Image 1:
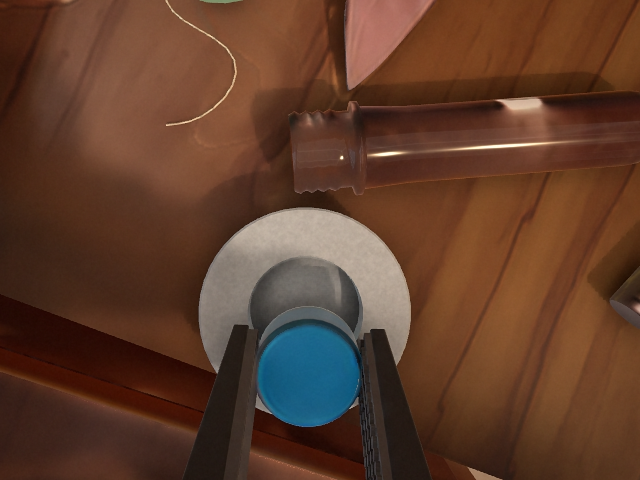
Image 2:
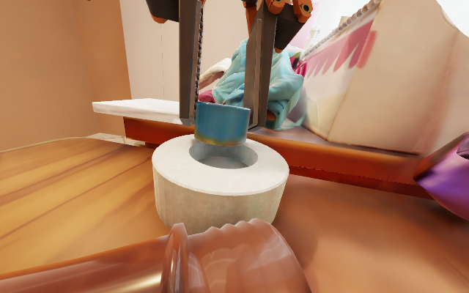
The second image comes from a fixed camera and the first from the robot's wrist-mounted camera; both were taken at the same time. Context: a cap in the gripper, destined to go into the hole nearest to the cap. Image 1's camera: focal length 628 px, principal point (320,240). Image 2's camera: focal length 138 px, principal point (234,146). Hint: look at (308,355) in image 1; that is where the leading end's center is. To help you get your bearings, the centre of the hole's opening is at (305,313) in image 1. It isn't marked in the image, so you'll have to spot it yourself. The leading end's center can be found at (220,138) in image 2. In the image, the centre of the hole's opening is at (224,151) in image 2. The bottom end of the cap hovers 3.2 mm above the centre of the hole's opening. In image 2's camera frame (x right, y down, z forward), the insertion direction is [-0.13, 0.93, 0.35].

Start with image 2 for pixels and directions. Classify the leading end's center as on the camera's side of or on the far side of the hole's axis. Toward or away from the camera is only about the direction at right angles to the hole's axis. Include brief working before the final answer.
Leading end at (220,138), hole at (224,151)
Gap along the axis ≈ 3.2 mm
Pushed straight in, it lands at (220,143)
Its miss has a component of 7.6 px away from the camera
Scale that way ≈ 0.61 px/mm
Offset = 7.6 / 0.61 = 12.5 mm
Final answer: Far side
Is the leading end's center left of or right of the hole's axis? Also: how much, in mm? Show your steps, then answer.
Leading end at (220,138), hole at (224,151)
Gap along the axis ≈ 3.2 mm
Pushed straight in, it lands at (220,143)
Its miss has a component of 5.3 px left
Scale that way ≈ 1.68 px/mm
Offset = 5.3 / 1.68 = 3.2 mm
Final answer: 3.2 mm left
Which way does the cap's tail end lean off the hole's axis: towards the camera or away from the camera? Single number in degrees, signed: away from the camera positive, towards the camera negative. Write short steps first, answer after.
If it were straight, the cap would be seen about 72° from end-on
It's seen about 76° from end-on
Its tail end leans 76 - 72 = 4° away from the camera, so its leading end points towards the camera
Final answer: 4
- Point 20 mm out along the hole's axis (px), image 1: (306,323)
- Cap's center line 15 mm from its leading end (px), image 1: (308,368)
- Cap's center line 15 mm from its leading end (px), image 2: (223,114)
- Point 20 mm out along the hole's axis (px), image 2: (228,115)
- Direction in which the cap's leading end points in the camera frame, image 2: [-0.13, 0.95, 0.28]
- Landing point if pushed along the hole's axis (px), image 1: (307,353)
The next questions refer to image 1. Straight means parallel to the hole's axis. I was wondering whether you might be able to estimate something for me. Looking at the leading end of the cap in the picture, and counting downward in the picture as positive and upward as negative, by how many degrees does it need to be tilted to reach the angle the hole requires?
+4°
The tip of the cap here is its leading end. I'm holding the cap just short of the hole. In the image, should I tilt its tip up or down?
Down
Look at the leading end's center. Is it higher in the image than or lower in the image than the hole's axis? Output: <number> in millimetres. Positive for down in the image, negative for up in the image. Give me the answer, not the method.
12.8
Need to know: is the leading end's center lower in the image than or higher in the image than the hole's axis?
Lower
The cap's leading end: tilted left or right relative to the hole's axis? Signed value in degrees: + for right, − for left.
1
